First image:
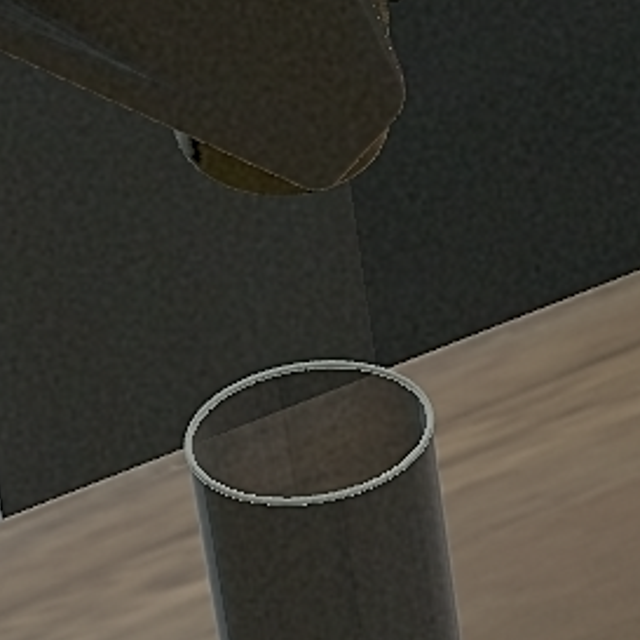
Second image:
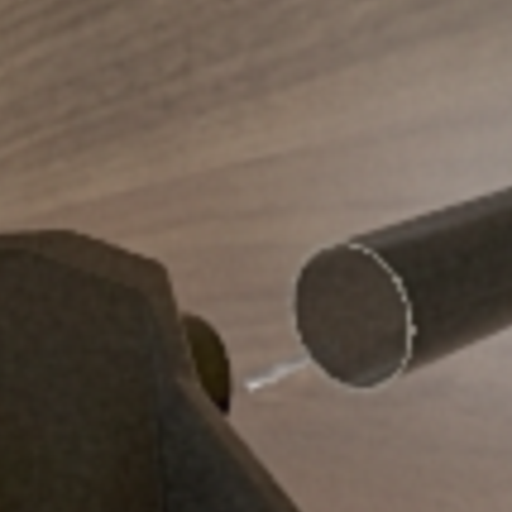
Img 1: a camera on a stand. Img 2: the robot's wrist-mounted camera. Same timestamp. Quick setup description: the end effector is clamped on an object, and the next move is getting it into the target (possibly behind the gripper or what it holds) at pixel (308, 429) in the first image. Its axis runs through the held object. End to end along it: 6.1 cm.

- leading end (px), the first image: [281, 124]
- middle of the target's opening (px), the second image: [347, 318]
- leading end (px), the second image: [185, 382]
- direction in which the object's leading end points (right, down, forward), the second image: [0.80, -0.05, 0.59]
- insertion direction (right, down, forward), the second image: [0.77, -0.29, 0.57]
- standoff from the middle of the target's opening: 25.8 mm
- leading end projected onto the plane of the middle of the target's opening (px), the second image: [337, 324]
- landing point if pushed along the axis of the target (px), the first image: [325, 417]
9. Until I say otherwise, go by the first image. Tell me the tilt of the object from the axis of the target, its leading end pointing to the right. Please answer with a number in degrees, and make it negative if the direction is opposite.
-5
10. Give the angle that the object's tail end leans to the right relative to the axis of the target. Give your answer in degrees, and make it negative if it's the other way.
5
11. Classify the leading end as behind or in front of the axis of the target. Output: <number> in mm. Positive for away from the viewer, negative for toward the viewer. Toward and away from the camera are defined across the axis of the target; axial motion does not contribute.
1.3
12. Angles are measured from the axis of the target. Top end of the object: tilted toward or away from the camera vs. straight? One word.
toward
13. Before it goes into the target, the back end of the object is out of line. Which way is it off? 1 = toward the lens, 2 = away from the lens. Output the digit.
1
